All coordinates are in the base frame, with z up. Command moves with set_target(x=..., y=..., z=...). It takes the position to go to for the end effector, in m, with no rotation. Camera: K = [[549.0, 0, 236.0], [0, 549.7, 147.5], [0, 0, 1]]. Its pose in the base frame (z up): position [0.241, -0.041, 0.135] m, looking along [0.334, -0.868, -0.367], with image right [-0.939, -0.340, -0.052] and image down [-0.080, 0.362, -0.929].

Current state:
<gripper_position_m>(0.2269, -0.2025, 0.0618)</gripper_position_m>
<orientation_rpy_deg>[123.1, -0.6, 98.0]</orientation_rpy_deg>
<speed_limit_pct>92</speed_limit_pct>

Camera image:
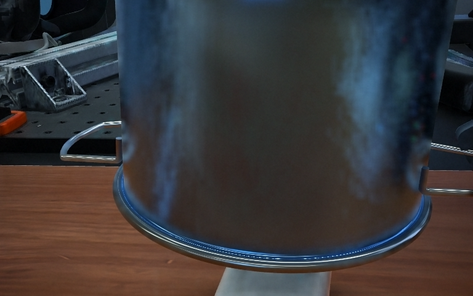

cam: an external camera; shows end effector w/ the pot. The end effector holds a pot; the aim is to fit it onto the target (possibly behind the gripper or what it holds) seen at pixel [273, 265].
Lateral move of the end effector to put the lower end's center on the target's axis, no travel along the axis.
set_target(x=0.2286, y=-0.2091, z=0.0618)
